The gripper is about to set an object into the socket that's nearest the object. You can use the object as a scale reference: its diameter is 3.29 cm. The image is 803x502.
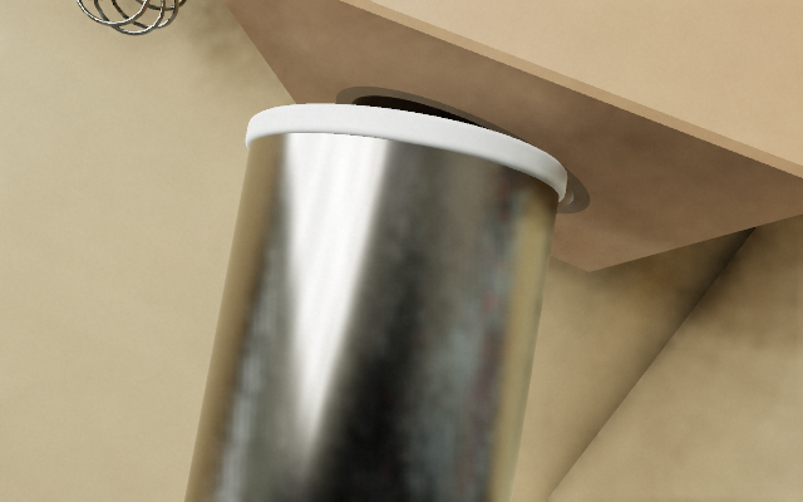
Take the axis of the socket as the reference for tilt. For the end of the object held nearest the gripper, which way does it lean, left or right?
right

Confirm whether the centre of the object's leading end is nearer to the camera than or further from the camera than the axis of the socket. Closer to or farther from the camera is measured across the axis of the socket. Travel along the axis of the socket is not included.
nearer

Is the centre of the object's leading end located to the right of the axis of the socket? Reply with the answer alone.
no

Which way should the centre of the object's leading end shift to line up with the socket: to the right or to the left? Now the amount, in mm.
5.7 mm right
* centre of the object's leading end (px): (407, 157)
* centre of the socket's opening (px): (458, 157)
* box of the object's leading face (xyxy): [249, 101, 567, 192]
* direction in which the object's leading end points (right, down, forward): [0.16, -0.98, 0.06]
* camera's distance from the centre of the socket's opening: 8.4 cm
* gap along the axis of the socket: 7.8 mm
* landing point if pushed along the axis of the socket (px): (437, 90)
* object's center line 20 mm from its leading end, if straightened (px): (329, 332)
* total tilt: 14°
